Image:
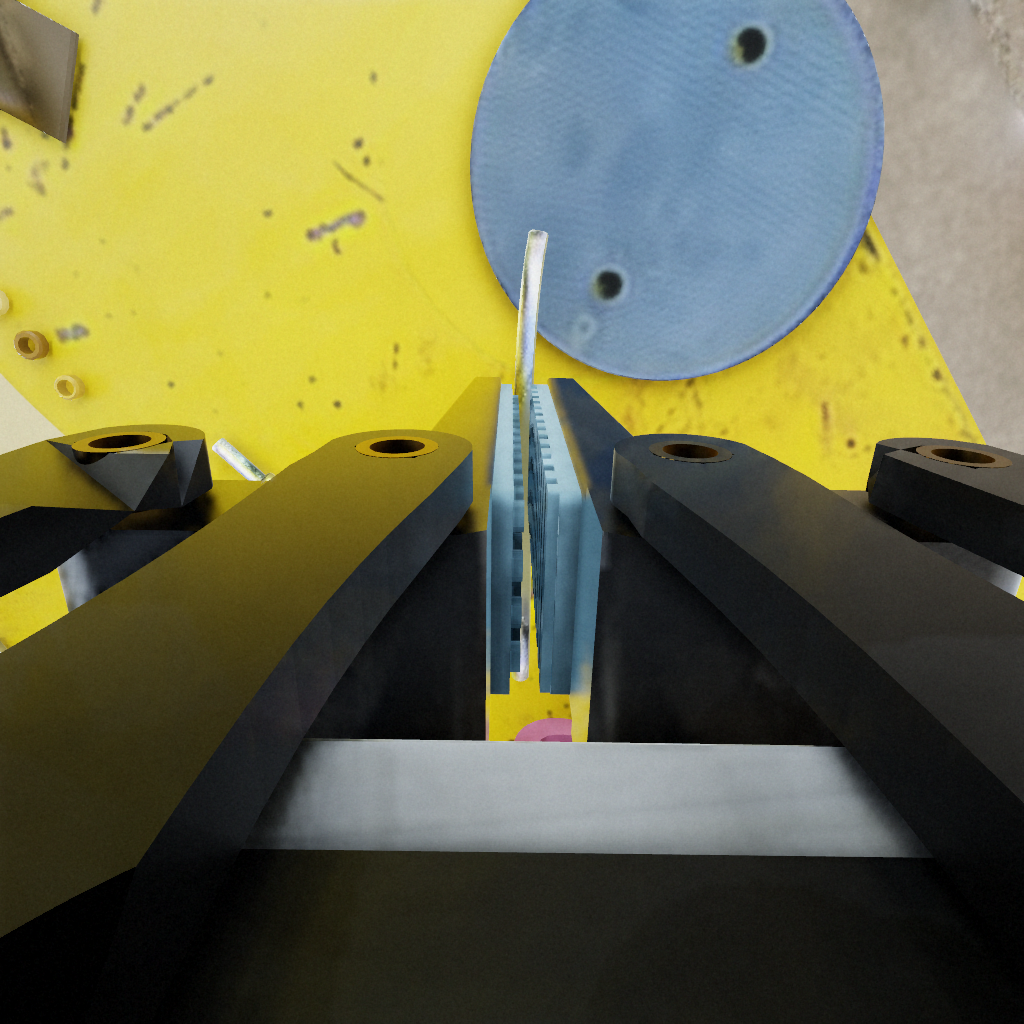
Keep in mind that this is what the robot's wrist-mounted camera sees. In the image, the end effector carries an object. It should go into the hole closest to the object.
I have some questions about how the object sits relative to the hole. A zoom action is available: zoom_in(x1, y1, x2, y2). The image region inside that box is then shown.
zoom_in(350, 510, 670, 830)
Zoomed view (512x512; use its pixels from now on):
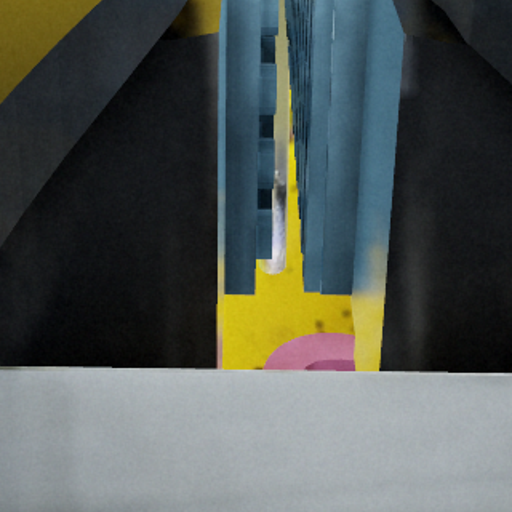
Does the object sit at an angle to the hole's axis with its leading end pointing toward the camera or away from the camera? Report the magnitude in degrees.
3 deg toward
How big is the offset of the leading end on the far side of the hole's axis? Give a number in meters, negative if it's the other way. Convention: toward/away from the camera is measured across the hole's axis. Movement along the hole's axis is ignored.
+0.004
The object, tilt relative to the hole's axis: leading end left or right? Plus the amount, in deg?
1 deg right
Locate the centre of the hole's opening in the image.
(338, 378)
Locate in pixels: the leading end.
(272, 268)
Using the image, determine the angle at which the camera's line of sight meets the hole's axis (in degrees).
53
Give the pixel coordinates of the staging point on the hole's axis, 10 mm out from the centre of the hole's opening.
(343, 309)
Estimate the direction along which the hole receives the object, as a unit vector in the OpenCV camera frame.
[-0.04, 0.95, 0.30]
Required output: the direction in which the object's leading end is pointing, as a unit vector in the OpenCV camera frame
[-0.03, 0.97, 0.26]
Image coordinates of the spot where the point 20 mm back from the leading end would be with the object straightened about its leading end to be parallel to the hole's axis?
(279, 121)
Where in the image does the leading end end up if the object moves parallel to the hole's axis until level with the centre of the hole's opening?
(267, 354)
